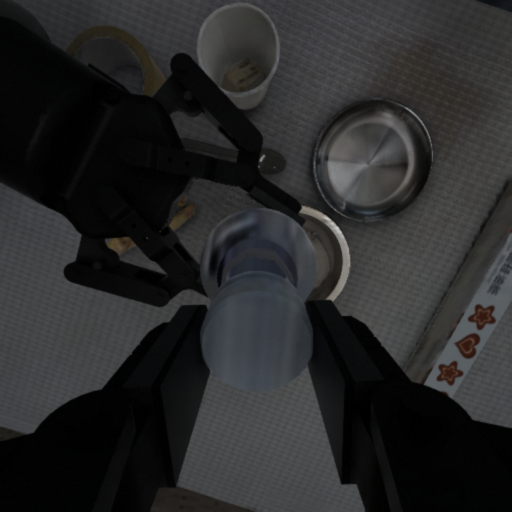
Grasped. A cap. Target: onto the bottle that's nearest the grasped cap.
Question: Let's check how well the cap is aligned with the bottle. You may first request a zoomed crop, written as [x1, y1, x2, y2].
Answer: [150, 200, 370, 420]
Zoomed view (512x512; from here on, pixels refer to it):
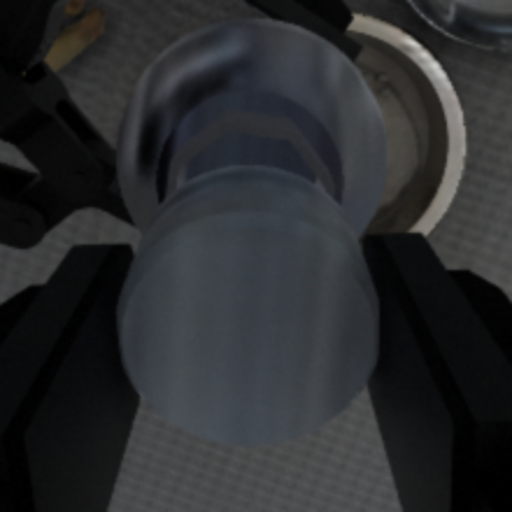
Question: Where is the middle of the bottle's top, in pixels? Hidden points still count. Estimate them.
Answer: [247, 207]
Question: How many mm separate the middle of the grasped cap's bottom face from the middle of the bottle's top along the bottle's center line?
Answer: 4.8 mm
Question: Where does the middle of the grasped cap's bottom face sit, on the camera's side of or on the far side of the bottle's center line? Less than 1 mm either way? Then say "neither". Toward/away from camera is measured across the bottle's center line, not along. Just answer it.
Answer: far side
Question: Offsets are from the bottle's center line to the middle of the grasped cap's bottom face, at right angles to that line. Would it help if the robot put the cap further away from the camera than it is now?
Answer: No
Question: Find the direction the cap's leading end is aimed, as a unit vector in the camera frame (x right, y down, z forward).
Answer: [0.01, -0.29, 0.96]
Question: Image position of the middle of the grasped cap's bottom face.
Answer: [249, 270]
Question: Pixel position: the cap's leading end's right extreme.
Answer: [360, 277]
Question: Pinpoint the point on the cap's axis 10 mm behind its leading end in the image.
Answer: [248, 310]
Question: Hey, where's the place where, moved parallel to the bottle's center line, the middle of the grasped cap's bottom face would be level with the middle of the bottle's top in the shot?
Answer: [250, 257]
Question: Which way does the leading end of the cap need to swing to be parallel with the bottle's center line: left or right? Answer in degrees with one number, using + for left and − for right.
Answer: -2
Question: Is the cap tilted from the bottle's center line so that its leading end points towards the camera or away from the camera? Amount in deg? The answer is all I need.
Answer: 7° towards
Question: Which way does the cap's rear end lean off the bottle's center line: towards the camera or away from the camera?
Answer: away
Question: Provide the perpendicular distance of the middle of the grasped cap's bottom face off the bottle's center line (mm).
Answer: 7.7
